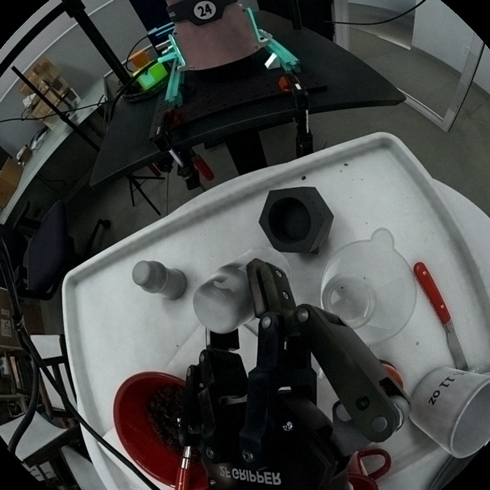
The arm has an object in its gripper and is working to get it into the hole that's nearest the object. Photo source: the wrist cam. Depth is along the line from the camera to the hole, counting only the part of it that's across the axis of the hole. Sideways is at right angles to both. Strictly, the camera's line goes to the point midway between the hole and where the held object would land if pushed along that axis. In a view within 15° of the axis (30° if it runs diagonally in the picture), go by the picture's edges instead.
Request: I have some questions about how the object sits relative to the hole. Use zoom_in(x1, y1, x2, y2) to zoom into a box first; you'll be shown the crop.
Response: zoom_in(160, 150, 340, 330)
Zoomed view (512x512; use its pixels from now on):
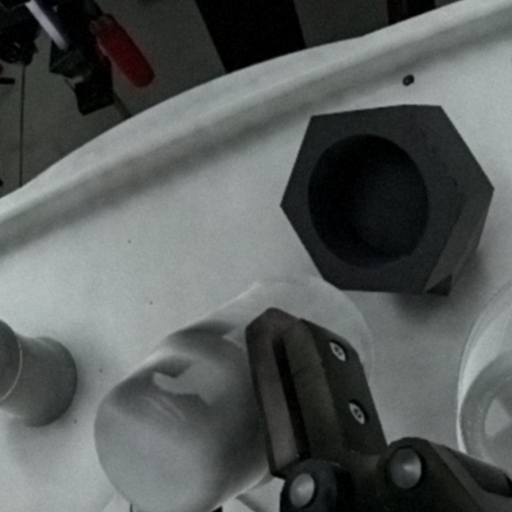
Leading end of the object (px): (298, 350)
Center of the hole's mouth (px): (365, 202)
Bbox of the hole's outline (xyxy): [308, 134, 428, 269]
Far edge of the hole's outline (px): (314, 228)
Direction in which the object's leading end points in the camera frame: [0.48, -0.19, 0.86]
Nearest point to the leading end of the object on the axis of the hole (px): (282, 226)
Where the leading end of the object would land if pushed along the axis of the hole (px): (375, 304)
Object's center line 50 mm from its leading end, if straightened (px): (171, 421)
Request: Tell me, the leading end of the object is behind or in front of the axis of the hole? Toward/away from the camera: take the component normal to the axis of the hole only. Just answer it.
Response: Behind
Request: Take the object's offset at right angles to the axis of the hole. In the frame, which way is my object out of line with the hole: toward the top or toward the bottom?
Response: bottom
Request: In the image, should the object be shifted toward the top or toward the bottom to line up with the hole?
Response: Toward the top
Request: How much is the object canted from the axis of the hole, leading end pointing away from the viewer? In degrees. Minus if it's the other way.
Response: 10
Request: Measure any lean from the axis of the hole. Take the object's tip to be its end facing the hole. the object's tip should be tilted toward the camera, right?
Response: yes
